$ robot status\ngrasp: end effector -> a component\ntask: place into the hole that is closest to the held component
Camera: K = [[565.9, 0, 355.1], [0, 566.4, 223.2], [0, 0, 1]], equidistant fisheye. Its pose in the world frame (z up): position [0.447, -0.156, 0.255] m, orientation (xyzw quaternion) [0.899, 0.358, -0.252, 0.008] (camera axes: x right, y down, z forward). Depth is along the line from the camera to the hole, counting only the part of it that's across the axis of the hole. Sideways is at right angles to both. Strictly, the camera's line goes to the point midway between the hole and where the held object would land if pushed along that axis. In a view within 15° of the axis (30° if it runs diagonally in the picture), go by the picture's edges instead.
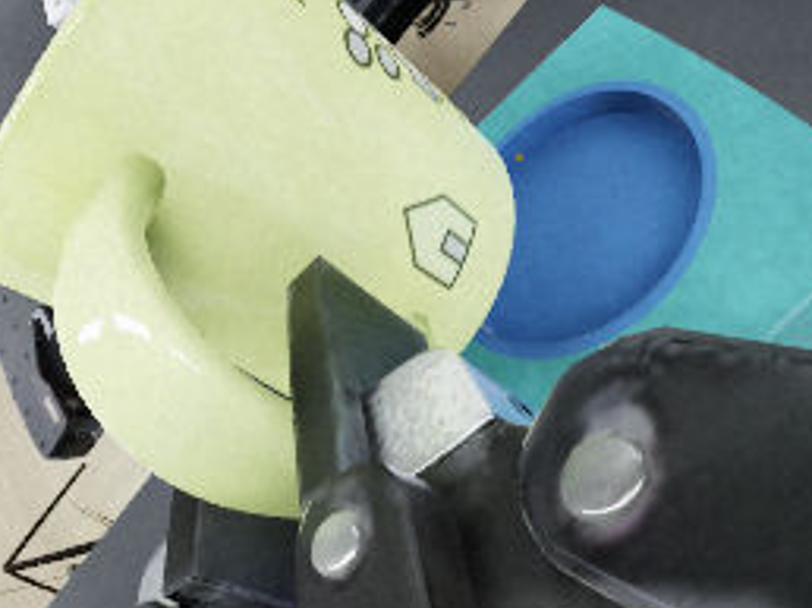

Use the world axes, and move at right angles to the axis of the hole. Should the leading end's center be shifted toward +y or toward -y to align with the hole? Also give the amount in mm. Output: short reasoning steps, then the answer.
Move toward the bottom of the picture ≈ -44.6 mm, along [0.07, -1.00, 0.04]
Move away from the viewer ≈ -3.6 mm, along [-0.83, -0.08, -0.55]
y: -44.6 × -1.0 + -3.6 × -0.08 = 44.9 mm
Answer: +y, 44.9 mm

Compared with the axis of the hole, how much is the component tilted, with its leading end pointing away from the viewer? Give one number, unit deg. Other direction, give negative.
7

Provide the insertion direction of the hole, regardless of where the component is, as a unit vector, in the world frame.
[0.56, 0.00, -0.83]

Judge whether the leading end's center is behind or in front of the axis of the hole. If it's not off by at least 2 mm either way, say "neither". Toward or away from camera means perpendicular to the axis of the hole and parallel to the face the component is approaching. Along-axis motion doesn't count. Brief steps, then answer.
Leading end at (378, 259), hole at (564, 204)
Gap along the axis ≈ 36.9 mm
Pushed straight in, it lands at (464, 315)
Its miss has a component of 8.2 px away from the viewer
Scale that way ≈ 2.31 px/mm
Offset = 8.2 / 2.31 = 3.5 mm
Answer: behind

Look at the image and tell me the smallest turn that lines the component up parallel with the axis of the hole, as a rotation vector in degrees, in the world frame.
[1, -7, 0]

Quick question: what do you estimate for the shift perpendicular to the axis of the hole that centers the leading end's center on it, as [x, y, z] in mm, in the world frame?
[0.0, 44.8, 0.0]

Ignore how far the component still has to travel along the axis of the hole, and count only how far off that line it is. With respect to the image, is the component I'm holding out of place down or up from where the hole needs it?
down

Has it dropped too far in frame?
Yes

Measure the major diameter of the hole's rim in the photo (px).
290 px

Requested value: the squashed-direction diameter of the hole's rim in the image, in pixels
205 px

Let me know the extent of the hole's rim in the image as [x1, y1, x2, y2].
[452, 90, 702, 344]

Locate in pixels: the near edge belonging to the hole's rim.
(668, 270)

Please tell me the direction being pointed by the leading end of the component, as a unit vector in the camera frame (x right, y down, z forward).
[0.68, 0.45, 0.58]

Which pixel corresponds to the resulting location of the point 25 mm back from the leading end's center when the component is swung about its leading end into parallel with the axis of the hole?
(305, 211)
